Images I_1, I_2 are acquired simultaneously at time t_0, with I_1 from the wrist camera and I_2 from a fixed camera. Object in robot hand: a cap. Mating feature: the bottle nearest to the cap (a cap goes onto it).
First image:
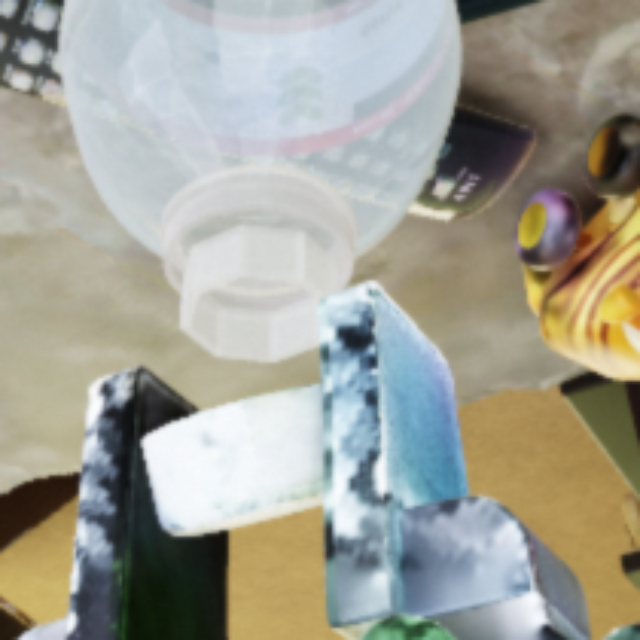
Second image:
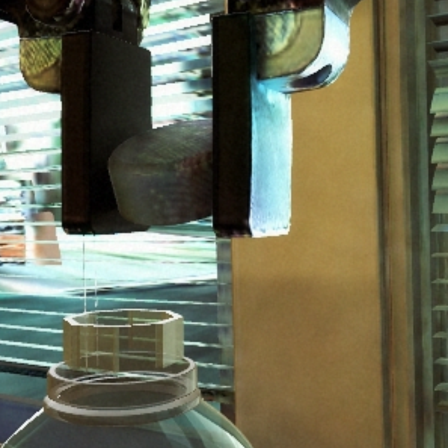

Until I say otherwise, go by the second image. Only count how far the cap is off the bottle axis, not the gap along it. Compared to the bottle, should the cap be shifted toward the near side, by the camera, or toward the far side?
Toward the near side, 6.0 mm.

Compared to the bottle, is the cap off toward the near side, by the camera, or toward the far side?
Toward the far side, 6.0 mm.

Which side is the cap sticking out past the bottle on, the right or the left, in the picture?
right

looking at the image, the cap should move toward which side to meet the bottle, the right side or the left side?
the left side

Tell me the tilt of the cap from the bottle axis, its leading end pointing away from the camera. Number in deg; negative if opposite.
23.6

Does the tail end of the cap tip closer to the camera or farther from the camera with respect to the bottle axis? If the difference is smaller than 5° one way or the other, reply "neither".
closer

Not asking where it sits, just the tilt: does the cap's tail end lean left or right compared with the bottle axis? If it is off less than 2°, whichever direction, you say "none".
left

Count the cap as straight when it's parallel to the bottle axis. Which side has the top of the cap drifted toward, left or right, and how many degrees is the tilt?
Left, 13.5°

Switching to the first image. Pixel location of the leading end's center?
(259, 412)

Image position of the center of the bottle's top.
(258, 318)

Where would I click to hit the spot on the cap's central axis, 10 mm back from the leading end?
(279, 501)

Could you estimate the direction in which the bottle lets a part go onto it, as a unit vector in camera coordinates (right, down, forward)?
[-0.05, -0.73, 0.68]

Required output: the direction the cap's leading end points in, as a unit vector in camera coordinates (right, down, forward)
[-0.25, -0.92, 0.31]

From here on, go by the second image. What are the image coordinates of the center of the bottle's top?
(123, 317)

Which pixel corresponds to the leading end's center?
(187, 193)

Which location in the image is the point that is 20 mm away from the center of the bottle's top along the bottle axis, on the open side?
(122, 206)

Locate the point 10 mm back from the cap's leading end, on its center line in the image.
(176, 145)

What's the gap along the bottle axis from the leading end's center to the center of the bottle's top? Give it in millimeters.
22.5 mm

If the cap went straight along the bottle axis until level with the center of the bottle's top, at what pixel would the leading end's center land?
(188, 310)

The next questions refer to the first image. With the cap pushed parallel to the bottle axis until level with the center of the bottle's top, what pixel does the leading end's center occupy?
(261, 256)

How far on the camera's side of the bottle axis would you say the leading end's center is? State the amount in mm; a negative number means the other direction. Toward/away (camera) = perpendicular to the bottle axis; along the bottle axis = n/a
13.4

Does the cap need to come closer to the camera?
No.

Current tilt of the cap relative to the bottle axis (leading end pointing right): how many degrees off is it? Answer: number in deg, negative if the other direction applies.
-13.6

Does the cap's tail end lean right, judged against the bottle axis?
yes
